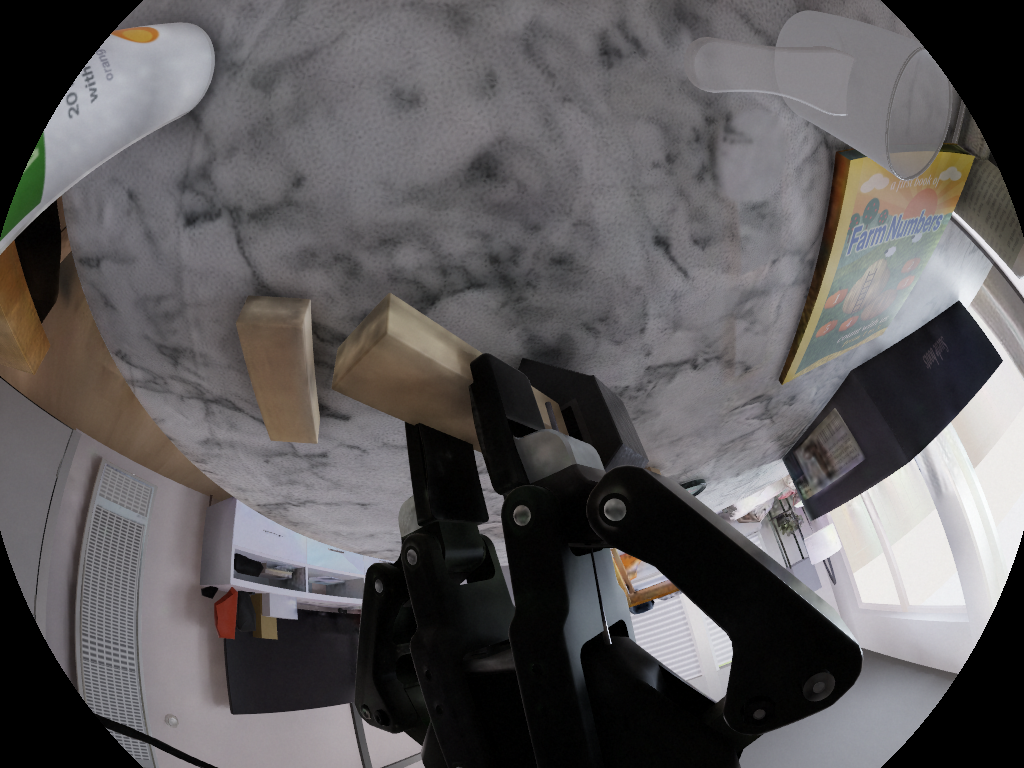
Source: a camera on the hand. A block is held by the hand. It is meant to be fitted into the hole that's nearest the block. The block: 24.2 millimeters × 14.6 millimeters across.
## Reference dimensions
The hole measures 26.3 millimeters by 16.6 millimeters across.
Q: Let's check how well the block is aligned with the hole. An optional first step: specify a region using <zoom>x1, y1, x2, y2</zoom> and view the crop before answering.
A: <zoom>280, 270, 640, 630</zoom>
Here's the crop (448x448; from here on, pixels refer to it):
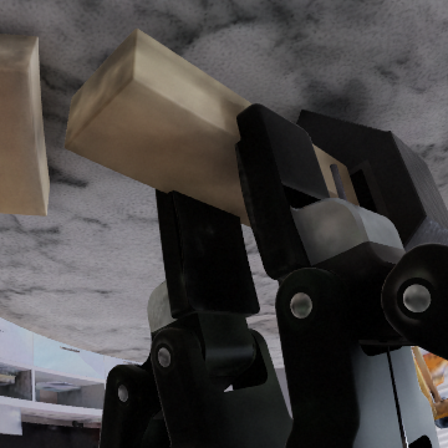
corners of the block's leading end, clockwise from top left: (284,203), (346,166), (360,207), (293,244)
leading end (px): (320,205)

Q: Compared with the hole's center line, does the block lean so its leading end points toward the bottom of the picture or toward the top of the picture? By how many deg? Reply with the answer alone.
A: down, 1 deg
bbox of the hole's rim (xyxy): [293, 168, 379, 255]

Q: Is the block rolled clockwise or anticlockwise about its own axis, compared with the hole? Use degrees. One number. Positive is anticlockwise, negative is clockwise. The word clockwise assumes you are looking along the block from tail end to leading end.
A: 0

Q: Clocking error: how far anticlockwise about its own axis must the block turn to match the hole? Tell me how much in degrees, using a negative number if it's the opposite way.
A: 0
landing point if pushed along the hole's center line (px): (326,208)
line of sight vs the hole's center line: 37 deg
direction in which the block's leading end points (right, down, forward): [0.62, 0.39, 0.68]

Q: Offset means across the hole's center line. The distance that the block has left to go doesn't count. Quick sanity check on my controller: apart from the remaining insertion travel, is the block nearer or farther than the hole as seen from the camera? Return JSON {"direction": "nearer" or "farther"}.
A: {"direction": "farther"}

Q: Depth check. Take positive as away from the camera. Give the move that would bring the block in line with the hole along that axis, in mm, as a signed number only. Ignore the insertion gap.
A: -3.0
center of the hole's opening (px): (333,212)

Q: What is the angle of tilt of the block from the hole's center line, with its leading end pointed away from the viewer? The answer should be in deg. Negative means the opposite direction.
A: -1
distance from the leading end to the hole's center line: 3.0 mm
